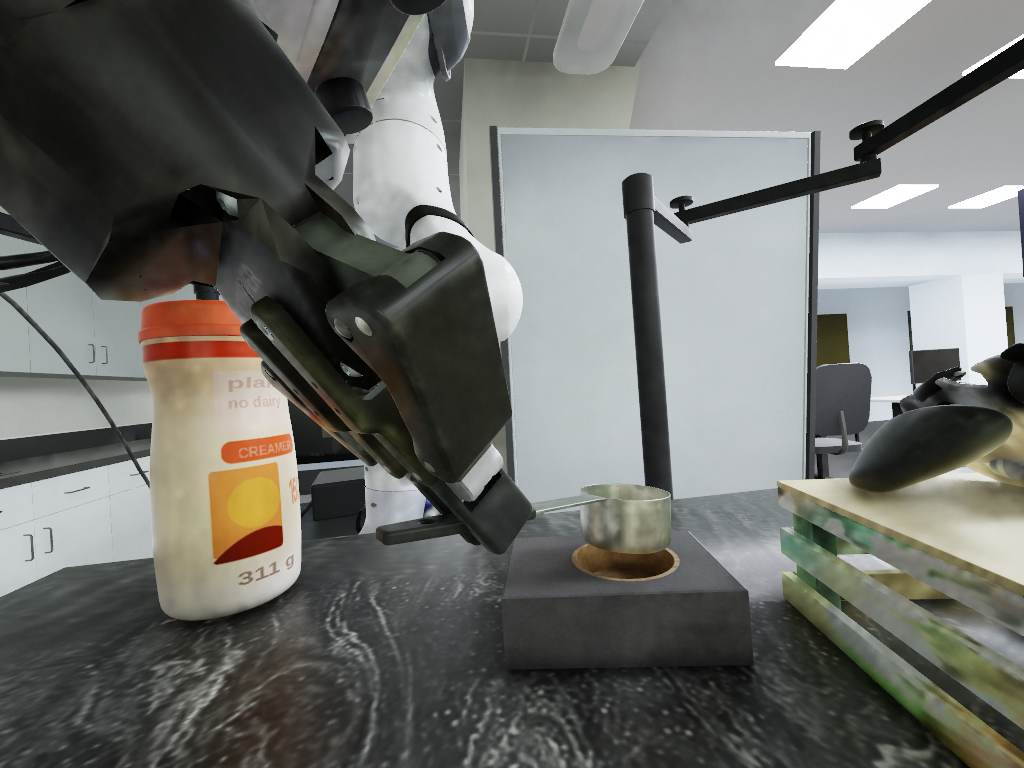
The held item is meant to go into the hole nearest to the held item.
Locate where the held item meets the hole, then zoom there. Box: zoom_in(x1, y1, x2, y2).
zoom_in(530, 430, 720, 620)
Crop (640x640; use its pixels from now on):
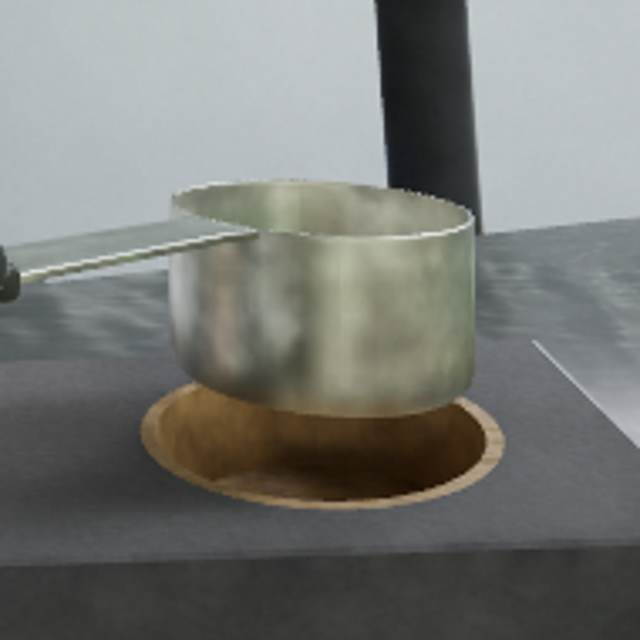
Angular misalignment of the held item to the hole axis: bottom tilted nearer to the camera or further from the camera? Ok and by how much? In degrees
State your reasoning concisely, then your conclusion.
Bottom at (318, 374)
20 mm back along its center line: (318, 233)
If it were straight, that would be at (308, 235)
The difference has a component of 2.5 px further from the camera
At about 1.9 px/mm, that's 2.5 / 1.9 = 1.3 mm
Its top leans asin(1.3 / 20) = 4° that way, so its bottom points nearer to the camera
So: 4° nearer
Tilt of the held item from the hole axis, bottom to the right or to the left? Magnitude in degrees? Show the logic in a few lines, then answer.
Bottom at (318, 374)
20 mm back along its center line: (318, 233)
If it were straight, that would be at (308, 235)
The difference has a component of 9.8 px to the right
At about 7.17 px/mm, that's 9.8 / 7.17 = 1.4 mm
Its top leans asin(1.4 / 20) = 4° that way, so its bottom points to the left
So: 4° left
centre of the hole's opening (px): (316, 429)
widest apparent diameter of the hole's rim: 330 px
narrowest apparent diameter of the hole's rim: 130 px
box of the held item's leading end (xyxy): [175, 334, 470, 423]
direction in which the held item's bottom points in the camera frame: [-0.01, 1.00, -0.05]
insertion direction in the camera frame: [0.07, 1.00, -0.01]
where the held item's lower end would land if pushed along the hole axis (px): (322, 427)
